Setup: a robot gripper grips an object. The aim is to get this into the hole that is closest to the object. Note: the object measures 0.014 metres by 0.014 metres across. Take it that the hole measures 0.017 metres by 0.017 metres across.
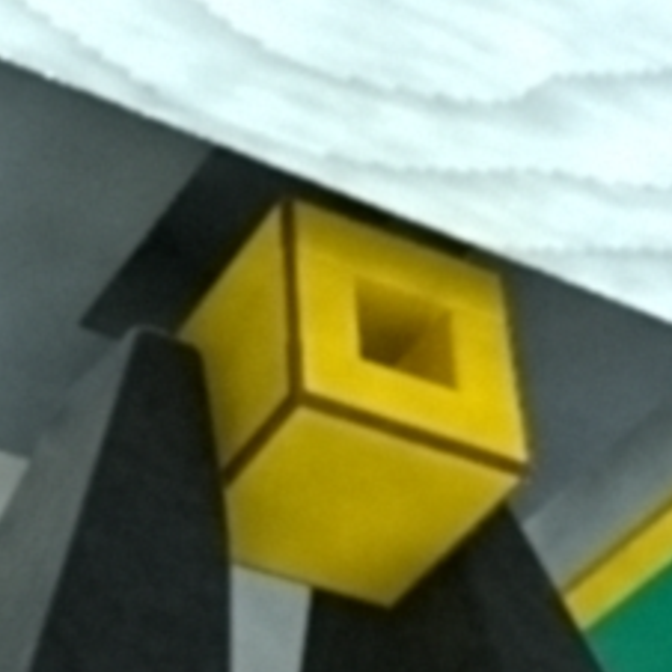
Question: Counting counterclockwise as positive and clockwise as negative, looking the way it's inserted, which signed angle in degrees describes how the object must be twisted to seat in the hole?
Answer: -2°

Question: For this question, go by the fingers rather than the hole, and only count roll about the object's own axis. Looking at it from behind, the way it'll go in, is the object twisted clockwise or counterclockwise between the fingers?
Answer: counterclockwise

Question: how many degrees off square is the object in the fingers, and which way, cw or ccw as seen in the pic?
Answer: 2° ccw

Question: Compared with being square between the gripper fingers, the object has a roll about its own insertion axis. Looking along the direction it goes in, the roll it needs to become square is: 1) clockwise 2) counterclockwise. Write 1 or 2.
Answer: 1

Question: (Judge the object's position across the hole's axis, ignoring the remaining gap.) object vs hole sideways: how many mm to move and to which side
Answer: 3.3 mm, left

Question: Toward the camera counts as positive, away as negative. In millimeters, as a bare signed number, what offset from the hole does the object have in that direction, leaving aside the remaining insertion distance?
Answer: 1.8

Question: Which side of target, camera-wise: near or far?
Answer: Near.
